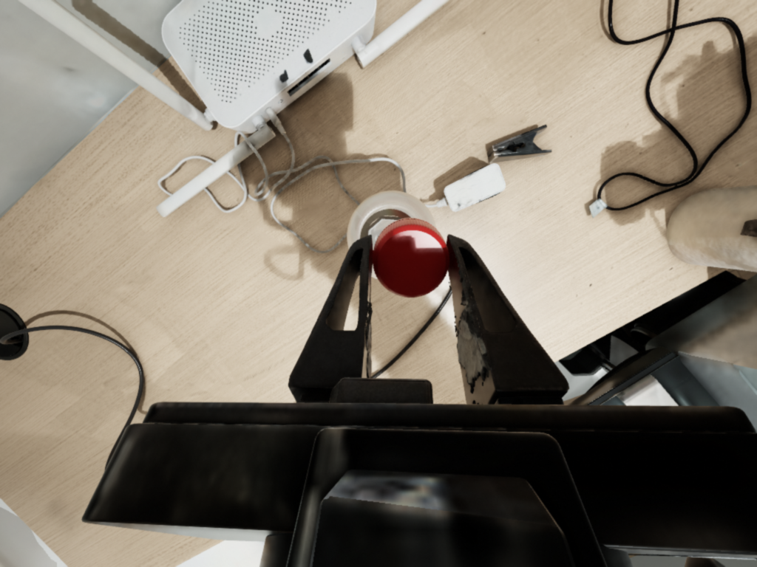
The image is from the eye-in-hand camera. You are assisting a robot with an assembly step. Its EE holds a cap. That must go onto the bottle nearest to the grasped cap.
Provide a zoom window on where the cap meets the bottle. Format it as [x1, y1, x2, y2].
[320, 160, 470, 310]
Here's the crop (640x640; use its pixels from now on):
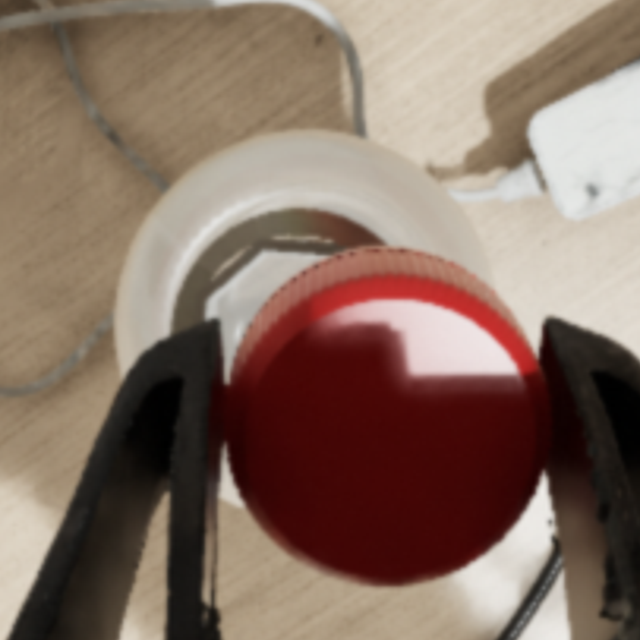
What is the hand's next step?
Swing the cap's back end 9° toward the top of the picture, pivoting on its leading end. Shift the cap 9.6 mm left and 4.4 mm toward the top of the picture. Then guide it straight on.
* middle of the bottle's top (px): (293, 345)
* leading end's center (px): (380, 397)
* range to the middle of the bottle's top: 14.6 cm
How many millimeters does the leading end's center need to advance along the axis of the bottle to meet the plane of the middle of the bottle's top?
Can't tell exactly from nearly end-on: roughly 10 to 26 mm. A side view would settle it.
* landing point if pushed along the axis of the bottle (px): (374, 383)
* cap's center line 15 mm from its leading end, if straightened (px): (385, 412)
